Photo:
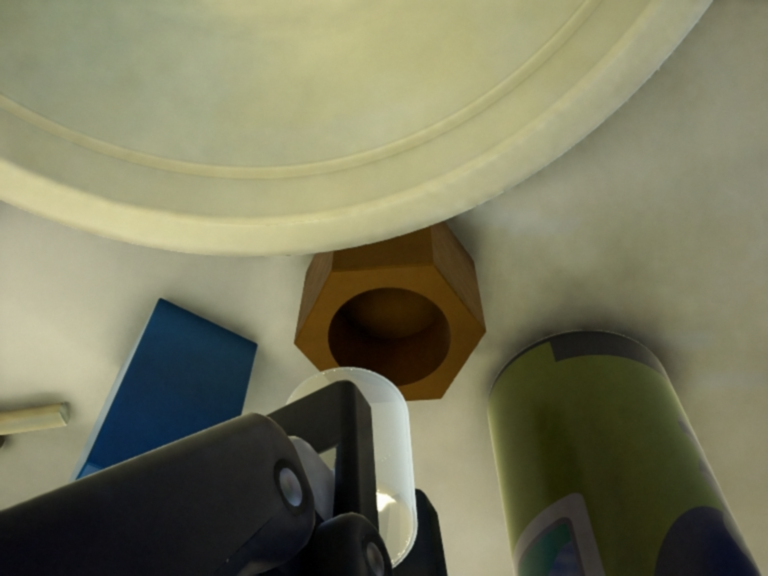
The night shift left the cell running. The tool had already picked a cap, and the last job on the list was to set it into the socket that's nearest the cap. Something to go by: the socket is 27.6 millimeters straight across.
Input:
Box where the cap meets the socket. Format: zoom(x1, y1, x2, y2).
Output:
zoom(150, 160, 480, 490)
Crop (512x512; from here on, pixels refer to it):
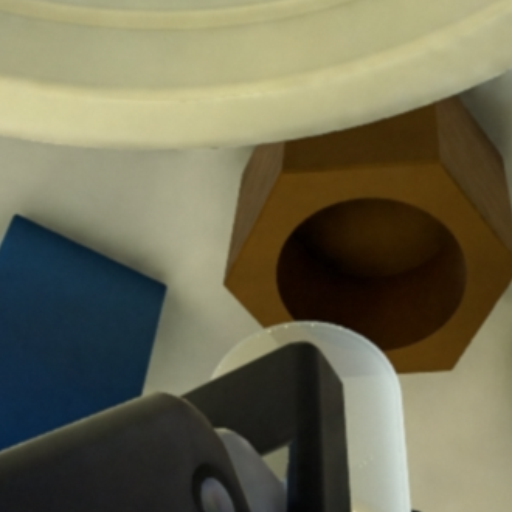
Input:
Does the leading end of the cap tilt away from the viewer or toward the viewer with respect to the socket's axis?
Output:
away
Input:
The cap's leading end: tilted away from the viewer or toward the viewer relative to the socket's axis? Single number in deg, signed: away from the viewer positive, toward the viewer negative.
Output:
8
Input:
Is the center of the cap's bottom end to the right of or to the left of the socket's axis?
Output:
left
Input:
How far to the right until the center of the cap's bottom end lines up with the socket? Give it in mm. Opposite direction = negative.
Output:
8.4
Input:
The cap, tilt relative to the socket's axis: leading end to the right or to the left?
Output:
left
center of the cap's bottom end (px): (304, 404)
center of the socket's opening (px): (371, 278)
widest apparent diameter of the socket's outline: 191 px
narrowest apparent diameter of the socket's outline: 153 px
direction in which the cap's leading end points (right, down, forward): [-0.07, -0.42, 0.91]
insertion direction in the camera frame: [0.01, -0.54, 0.84]
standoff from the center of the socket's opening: 27.0 mm
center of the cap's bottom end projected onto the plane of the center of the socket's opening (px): (313, 277)
